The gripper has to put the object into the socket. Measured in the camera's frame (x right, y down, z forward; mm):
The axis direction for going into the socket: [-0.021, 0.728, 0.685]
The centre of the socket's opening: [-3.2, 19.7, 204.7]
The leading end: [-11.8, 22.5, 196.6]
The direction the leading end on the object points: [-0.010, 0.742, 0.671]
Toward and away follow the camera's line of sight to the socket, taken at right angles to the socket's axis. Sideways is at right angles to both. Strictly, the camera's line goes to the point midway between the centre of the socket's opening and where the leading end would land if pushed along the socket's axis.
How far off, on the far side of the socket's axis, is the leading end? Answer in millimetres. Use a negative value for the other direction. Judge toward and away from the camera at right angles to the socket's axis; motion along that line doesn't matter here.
-7
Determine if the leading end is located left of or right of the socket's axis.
Left
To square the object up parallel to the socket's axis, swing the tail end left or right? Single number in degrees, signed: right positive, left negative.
1
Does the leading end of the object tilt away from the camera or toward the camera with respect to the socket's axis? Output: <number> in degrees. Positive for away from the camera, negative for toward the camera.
-1
